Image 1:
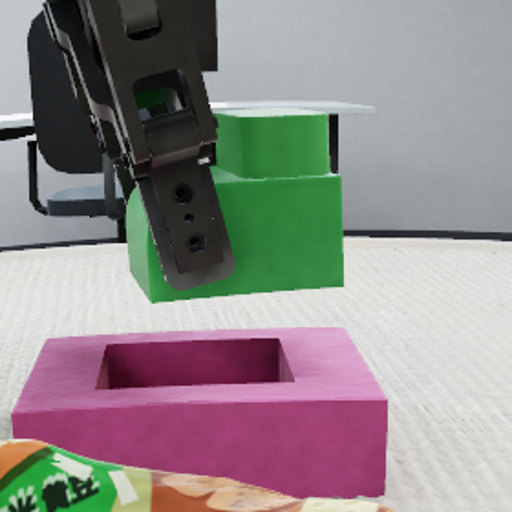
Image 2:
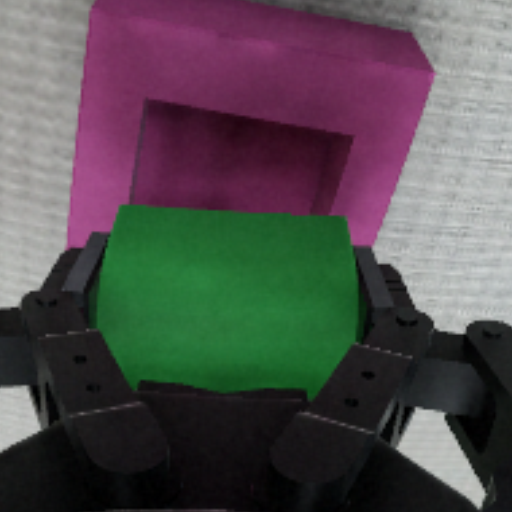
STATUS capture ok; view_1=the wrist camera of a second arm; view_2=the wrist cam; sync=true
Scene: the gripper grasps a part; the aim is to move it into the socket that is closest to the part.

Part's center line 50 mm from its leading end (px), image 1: (222, 136)
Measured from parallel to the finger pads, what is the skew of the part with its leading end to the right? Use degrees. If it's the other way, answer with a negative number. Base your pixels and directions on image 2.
0
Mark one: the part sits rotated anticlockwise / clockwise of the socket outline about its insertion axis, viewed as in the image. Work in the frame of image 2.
anticlockwise
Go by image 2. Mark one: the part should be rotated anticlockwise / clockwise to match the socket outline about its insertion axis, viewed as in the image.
clockwise
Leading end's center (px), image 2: (227, 297)
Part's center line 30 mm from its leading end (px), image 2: (223, 369)
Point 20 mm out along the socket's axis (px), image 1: (192, 306)
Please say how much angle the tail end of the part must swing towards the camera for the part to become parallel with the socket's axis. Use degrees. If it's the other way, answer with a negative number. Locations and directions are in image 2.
-2
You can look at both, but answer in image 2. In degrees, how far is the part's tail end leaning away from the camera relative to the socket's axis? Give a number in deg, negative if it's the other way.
-2
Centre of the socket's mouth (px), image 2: (230, 203)
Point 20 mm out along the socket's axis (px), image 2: (228, 242)
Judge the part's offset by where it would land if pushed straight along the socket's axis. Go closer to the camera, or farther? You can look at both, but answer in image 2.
Closer.
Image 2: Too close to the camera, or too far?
Too far.
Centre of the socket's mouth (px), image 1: (193, 361)
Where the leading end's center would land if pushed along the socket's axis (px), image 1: (232, 357)
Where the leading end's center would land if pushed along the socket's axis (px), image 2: (230, 237)
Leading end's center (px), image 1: (230, 277)
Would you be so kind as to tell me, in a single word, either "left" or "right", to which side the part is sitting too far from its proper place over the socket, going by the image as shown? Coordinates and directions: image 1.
right
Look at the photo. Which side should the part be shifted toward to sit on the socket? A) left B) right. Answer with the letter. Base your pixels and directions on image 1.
A
